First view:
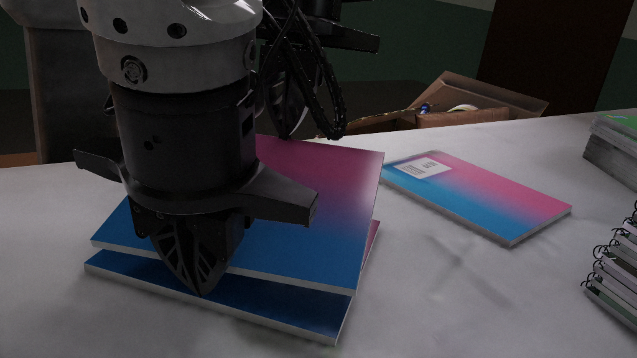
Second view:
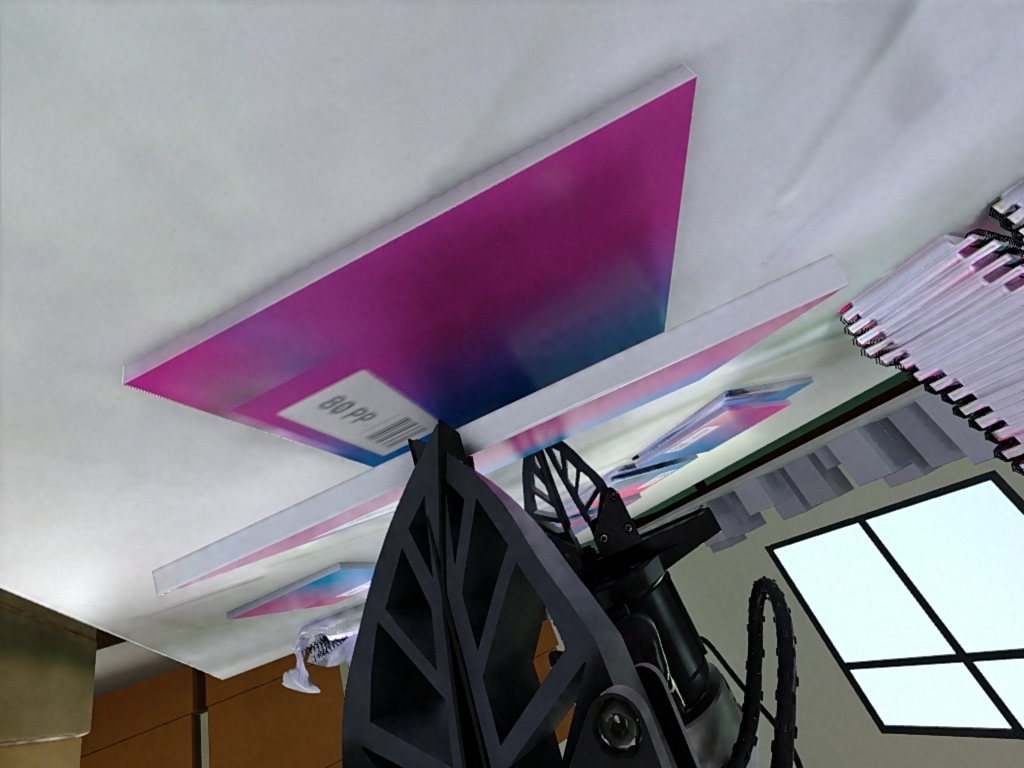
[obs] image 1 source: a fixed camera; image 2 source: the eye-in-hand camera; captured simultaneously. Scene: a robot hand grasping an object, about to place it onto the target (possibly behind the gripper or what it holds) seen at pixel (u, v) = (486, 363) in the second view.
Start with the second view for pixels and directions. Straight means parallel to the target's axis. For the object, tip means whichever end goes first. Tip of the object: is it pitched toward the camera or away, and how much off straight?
Toward, 15°
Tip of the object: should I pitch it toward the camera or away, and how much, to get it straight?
Away, 15°
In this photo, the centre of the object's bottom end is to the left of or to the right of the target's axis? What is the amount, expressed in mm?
left, 0.6 mm
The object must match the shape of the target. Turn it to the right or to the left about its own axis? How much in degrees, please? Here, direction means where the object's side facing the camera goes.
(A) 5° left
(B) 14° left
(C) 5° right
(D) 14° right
C
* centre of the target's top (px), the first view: [252, 239]
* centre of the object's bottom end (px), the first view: [255, 197]
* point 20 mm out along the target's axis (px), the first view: [254, 218]
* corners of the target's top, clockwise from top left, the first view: [82, 263], [200, 176], [380, 221], [336, 339]
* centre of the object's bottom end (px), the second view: [514, 435]
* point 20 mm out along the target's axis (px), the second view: [500, 398]
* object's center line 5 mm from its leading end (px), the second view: [519, 446]
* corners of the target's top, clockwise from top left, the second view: [120, 385], [698, 74], [662, 353], [402, 477]
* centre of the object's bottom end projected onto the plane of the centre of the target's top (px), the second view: [484, 364]
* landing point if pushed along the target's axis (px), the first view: [252, 238]
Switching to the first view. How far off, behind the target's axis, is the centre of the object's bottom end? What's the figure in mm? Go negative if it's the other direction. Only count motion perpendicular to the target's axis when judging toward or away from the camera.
0.6
